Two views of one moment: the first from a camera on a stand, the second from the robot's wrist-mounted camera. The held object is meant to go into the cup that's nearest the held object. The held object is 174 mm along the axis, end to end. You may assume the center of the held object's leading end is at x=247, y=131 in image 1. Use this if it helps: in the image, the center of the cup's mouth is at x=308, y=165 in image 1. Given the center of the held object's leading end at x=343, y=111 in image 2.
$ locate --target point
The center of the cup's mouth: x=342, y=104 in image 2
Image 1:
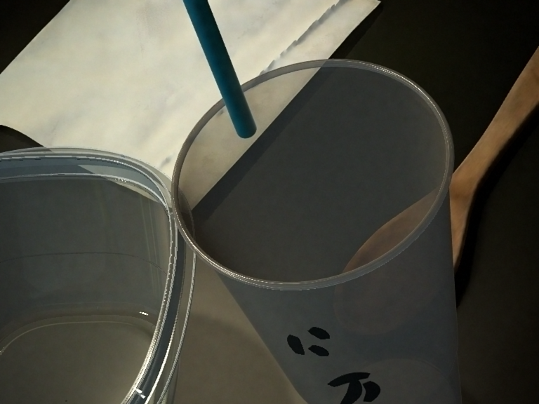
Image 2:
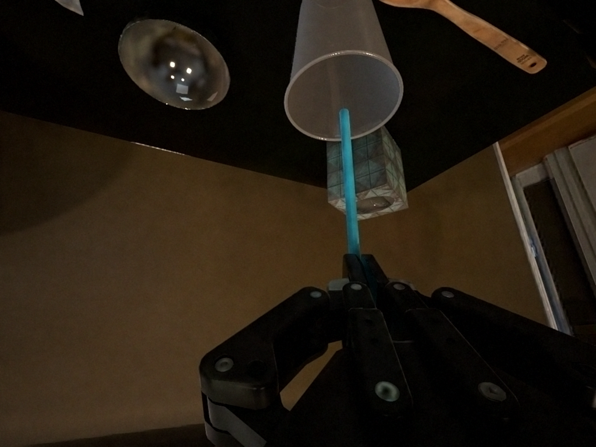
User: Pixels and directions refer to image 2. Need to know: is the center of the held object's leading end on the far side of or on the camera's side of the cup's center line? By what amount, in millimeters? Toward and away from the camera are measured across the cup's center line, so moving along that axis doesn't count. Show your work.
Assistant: Image 2: leading end at x=343, y=111, cup at x=342, y=104
Image 1: leading end at x=247, y=131, cup at x=308, y=165
Let g be the gap along the axis, d the offset away from image 2's camera, and s the offset to the right in image 2
s ≈ 0.9 mm
In image 2 it looks 4.6 mm out along the axis: 0.73 g + 0.69 d = 4.6
In image 1 it looks -15.4 mm across the axis (right is positive): 0.98 d + 0.2 s = -15.4
Solving: g = 21.3 mm, d = -15.9 mm
=> camera's side, 15.9 mm
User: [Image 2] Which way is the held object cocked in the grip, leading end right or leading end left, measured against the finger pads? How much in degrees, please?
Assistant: 0°
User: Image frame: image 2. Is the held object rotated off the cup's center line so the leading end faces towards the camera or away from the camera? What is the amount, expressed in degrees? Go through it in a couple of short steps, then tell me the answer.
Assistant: Leading end at x=343, y=111
50 mm back along its center line: x=348, y=166
If it were straight, that would be at x=348, y=167
The difference has a component of 0.3 px towards the camera
At about 0.77 px/mm, that's 0.3 / 0.77 = 0.4 mm
Its back end leans asin(0.4 / 50) = 0° that way
=> 0°
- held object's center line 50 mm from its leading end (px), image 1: x=205, y=27
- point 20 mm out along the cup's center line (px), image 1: x=296, y=128
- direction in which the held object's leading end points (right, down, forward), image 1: [0.24, 0.59, 0.77]
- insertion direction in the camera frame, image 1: [0.23, 0.60, 0.77]
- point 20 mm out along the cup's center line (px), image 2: x=343, y=123
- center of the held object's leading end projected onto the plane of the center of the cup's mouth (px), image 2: x=342, y=89
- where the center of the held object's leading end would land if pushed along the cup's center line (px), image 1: x=262, y=171
